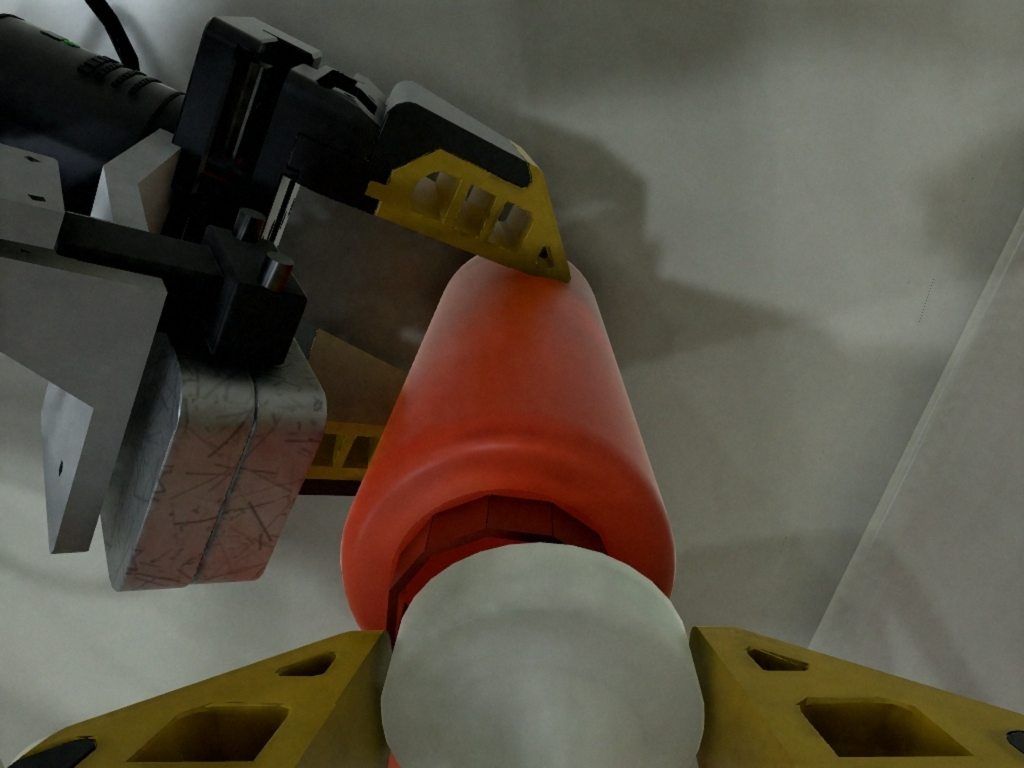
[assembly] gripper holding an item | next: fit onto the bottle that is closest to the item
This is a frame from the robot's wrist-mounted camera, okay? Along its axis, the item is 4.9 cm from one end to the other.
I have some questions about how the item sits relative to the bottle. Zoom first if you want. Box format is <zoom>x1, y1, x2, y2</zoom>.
<zoom>280, 178, 870, 768</zoom>
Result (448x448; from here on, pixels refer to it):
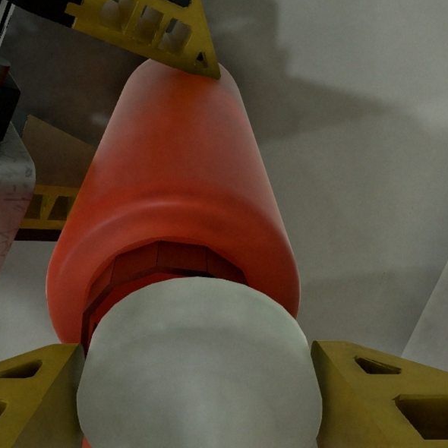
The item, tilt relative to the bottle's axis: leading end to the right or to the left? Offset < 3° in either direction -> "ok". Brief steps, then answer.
Leading end at (198, 364)
10 mm back along its center line: (198, 409)
If it were straight, that would be at (199, 409)
The difference has a component of 1.7 px to the left
At about 6.04 px/mm, that's 1.7 / 6.04 = 0.3 mm
Its rear end leans asin(0.3 / 10) = 2° that way, so its leading end points to the right
=> ok
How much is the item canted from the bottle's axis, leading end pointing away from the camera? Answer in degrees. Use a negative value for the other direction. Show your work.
If it were straight, the item would be seen about 44° from end-on
It's seen about 44° from end-on
Its rear end leans 44 - 44 = 0°
=> 0
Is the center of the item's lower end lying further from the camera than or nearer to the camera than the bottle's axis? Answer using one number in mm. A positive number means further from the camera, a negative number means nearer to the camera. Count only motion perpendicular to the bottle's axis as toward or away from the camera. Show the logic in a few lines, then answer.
Leading end at (198, 364), bottle at (170, 344)
Gap along the axis ≈ 3.3 mm
Pushed straight on, it lands at (198, 350)
Its miss has a component of 6.2 px further from the camera
Scale that way ≈ 4.17 px/mm
Offset = 6.2 / 4.17 = 1.5 mm
=> 1.5
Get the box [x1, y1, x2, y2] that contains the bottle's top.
[79, 268, 261, 411]
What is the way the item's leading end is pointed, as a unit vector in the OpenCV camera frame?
[0.05, -0.39, 0.92]
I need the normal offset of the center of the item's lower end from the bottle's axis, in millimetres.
5.4 mm
